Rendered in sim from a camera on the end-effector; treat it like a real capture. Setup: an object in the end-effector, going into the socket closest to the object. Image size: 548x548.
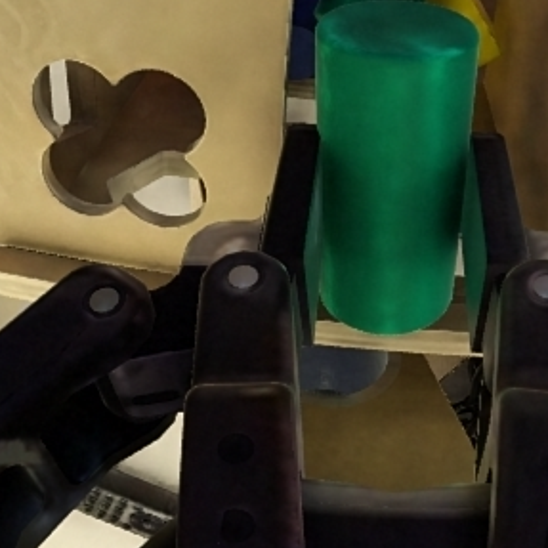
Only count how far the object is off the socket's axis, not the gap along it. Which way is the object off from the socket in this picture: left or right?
right

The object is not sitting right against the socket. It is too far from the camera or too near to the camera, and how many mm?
Too near to the camera, by 15.7 mm.

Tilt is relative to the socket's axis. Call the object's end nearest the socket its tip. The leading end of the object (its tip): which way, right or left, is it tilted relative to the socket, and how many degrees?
Right, 5°

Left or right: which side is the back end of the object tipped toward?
Left

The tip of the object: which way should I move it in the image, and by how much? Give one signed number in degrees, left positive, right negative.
5°
